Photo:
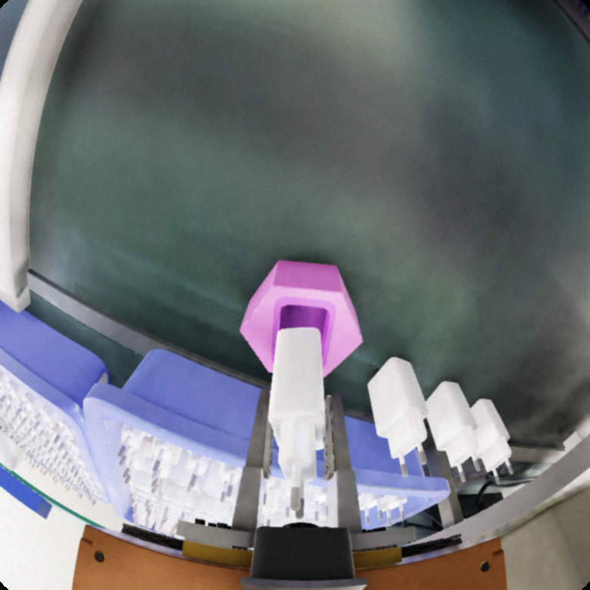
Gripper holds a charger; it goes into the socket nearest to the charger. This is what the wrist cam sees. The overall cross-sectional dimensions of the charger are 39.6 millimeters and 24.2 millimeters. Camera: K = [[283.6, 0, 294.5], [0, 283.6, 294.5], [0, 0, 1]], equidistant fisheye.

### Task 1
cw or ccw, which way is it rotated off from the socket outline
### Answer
ccw
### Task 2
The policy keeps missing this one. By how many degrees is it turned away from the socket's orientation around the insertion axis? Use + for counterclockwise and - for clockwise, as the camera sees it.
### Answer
10.6°
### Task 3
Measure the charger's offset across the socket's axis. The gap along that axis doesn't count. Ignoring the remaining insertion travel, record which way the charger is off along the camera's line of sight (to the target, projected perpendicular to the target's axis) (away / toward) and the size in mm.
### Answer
Away, 6 mm
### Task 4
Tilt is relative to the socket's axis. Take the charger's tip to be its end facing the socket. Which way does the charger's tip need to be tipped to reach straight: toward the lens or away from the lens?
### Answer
Away from the lens, by 5.8°.
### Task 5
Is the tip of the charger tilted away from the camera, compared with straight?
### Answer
No
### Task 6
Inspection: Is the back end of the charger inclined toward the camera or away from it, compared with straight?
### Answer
The back end is inclined 5.8° away from the camera.
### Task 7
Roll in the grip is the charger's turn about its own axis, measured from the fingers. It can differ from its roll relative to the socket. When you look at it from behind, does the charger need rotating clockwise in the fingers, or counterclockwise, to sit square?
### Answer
clockwise
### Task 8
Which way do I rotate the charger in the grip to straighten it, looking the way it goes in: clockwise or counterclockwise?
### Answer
clockwise
